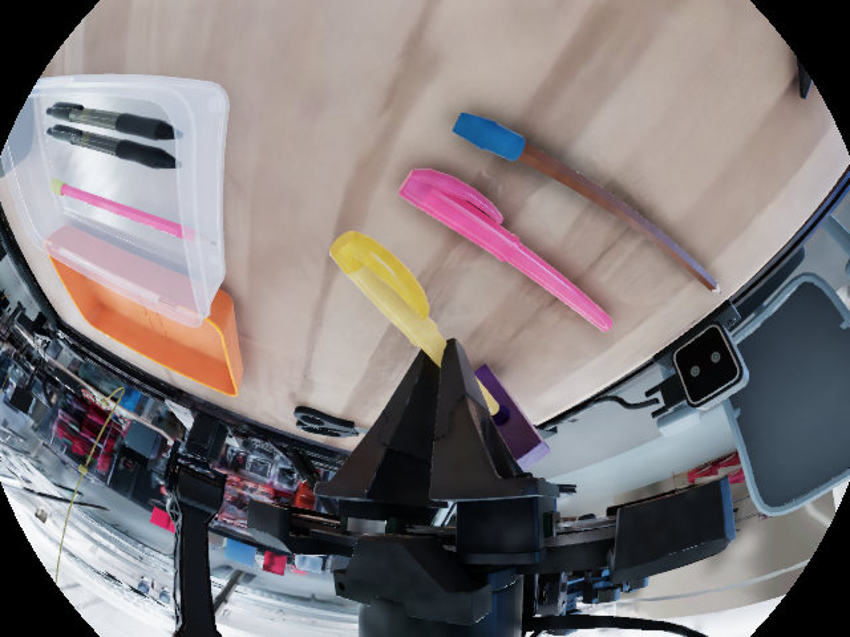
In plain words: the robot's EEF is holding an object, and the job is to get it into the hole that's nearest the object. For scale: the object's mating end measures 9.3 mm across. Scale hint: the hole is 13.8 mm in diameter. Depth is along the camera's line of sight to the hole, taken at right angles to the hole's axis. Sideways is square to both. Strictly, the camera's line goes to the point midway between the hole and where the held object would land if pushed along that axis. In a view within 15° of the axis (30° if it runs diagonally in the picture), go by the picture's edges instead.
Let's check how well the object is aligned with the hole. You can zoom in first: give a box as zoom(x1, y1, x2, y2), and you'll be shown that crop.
zoom(430, 350, 570, 490)
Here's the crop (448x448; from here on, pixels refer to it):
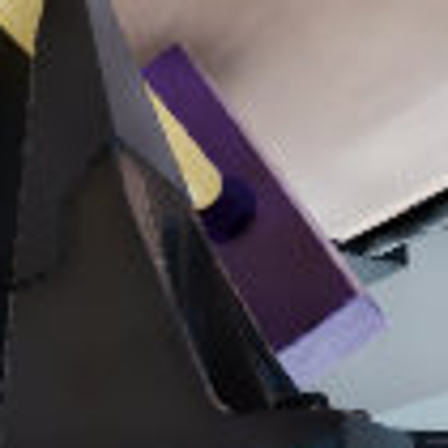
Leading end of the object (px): [200, 188]
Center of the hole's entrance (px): [222, 209]
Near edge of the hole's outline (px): [246, 229]
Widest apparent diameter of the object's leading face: 48 px
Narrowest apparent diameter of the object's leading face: 41 px
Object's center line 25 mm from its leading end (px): [152, 135]
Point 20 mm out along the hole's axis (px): [177, 170]
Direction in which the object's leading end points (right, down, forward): [0.50, 0.58, 0.64]
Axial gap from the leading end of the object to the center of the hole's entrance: 6.2 mm
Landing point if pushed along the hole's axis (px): [214, 200]
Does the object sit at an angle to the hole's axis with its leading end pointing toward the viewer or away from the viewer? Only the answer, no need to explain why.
Away
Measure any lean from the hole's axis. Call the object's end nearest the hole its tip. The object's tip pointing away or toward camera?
away
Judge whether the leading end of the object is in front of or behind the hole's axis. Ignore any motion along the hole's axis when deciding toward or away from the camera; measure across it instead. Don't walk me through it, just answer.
Behind
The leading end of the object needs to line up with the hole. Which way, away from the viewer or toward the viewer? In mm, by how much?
2.9 mm toward
